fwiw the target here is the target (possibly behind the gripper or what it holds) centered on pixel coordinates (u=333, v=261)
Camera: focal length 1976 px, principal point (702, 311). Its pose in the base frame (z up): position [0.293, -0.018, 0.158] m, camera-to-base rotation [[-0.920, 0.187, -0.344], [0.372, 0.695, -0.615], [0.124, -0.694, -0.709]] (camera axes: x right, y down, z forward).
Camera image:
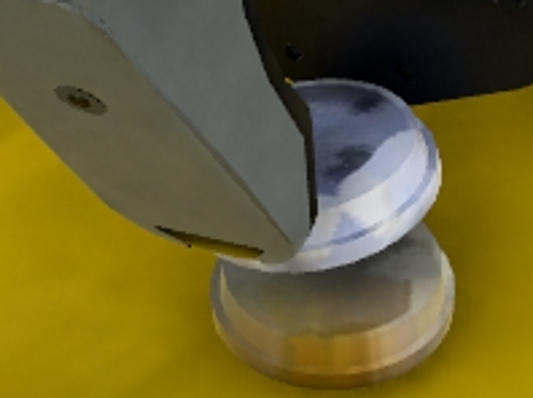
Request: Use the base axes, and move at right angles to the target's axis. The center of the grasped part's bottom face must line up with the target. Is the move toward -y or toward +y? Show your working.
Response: Move to the right ≈ 1.5 mm, along [-0.97, 0.24, 0.00]
Move further from the camera ≈ -0.8 mm, along [-0.24, -0.97, 0.00]
y: 1.5 × 0.24 + -0.8 × -0.97 = 1.1 mm
Final answer: +y

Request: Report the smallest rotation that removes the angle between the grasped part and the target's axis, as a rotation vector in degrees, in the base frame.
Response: [-8, -9, 0]

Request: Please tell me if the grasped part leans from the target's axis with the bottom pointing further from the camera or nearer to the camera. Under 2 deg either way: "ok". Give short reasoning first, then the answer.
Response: Bottom at (317, 194)
10 mm back along its center line: (297, 116)
If it were straight, that would be at (316, 121)
The difference has a component of 6.3 px further from the camera
At about 6.53 px/mm, that's 6.3 / 6.53 = 1.0 mm
Its top leans asin(1.0 / 10) = 6° that way, so its bottom points nearer to the camera
Final answer: nearer

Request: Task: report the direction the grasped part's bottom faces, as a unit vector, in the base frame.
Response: [-0.16, 0.14, -0.98]

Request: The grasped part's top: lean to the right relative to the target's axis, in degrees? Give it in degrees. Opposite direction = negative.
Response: -11

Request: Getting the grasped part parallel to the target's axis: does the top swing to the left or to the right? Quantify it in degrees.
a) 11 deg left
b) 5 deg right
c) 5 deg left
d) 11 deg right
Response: d

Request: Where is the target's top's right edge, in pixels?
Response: (443, 260)

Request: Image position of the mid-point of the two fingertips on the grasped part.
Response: (299, 196)

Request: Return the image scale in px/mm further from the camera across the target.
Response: 6.6

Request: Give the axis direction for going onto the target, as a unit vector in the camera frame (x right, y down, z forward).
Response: [-0.12, 0.69, 0.71]

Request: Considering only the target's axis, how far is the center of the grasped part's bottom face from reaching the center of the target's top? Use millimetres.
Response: 9.0 mm

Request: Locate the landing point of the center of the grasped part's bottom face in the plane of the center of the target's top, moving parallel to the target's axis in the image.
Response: (319, 256)
